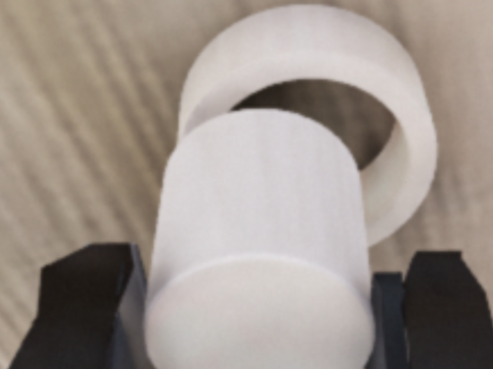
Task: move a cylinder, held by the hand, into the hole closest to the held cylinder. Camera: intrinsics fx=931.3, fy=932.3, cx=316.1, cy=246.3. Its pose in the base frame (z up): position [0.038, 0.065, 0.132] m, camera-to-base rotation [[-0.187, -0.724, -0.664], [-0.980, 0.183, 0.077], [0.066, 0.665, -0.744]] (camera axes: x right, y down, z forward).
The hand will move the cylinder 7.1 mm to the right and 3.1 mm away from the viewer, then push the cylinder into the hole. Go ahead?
Not yet. Swing the cylinder's back end 2 degrees to the right, pivoting on its leading end. Then make that move, and slide it straight in.
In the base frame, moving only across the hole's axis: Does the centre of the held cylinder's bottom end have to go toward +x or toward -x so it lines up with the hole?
-x
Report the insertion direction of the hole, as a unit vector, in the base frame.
[0.00, 0.00, -1.00]
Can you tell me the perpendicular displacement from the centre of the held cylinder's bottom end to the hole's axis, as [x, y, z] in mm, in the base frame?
[-4.2, -6.6, 0.0]
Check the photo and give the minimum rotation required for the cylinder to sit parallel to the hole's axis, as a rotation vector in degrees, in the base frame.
[2, 0, 0]
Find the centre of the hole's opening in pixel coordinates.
[308, 168]
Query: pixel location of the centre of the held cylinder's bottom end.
[262, 190]
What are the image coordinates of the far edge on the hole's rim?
[311, 244]
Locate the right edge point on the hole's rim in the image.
[409, 161]
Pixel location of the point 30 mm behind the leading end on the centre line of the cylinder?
[259, 341]
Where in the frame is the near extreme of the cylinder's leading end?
[255, 107]
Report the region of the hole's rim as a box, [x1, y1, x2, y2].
[206, 80, 409, 244]
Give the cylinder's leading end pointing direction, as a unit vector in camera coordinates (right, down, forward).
[-0.03, -0.67, 0.74]
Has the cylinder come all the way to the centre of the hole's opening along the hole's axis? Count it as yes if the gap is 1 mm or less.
no
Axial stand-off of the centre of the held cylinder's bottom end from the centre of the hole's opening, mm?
8.7 mm
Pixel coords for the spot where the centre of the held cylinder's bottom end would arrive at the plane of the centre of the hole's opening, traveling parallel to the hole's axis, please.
[261, 155]
